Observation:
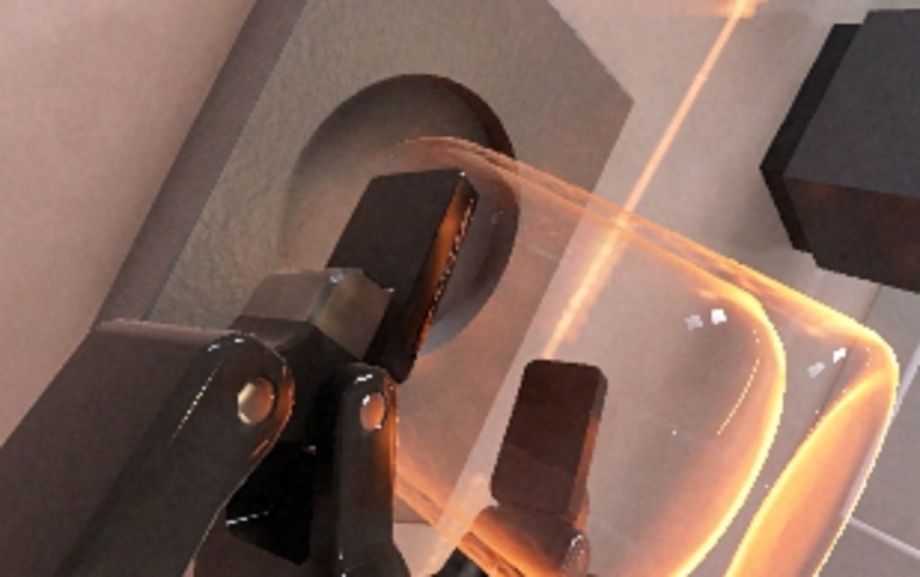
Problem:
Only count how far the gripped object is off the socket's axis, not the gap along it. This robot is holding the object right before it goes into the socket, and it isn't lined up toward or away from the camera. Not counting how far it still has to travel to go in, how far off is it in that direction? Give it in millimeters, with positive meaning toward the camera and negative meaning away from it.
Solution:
+2.4 mm

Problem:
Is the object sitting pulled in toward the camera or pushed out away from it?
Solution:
Pulled in toward the camera, 2.4 mm.

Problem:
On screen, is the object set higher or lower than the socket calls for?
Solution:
lower

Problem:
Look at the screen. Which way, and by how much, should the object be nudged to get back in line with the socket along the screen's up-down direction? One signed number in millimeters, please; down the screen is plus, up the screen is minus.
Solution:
-14.8 mm

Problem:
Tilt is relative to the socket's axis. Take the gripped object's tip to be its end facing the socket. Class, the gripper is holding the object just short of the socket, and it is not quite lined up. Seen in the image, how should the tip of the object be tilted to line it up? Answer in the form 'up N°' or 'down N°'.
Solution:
down 4°
